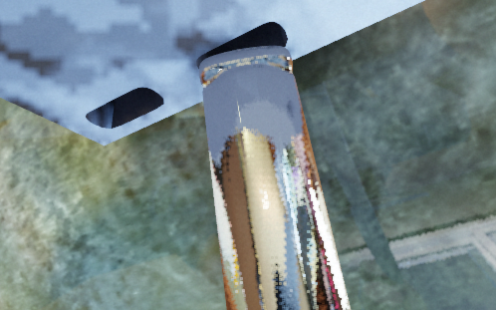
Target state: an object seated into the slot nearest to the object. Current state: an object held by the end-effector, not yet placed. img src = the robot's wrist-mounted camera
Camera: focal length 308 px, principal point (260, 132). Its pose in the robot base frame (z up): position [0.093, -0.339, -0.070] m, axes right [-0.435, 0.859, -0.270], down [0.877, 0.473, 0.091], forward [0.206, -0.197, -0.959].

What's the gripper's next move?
Turn the object 21 degrees anticlockwise, as seen from its back end. Then push it straight in.

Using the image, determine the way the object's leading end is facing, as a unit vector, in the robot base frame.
[-0.55, -0.63, -0.55]

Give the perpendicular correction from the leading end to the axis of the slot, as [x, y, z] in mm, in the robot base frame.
[0.2, -0.2, -0.1]
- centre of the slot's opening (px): (241, 52)
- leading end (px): (243, 57)
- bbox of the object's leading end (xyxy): [203, 40, 283, 72]
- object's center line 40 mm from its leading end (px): (274, 233)
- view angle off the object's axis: 44 degrees
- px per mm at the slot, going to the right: 4.3
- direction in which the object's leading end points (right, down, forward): [-0.15, -0.83, 0.54]
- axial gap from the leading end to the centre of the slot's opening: 2 mm
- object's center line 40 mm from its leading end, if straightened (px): (275, 234)
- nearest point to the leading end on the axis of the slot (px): (242, 58)
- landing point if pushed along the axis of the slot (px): (242, 52)
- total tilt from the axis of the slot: 1 degree
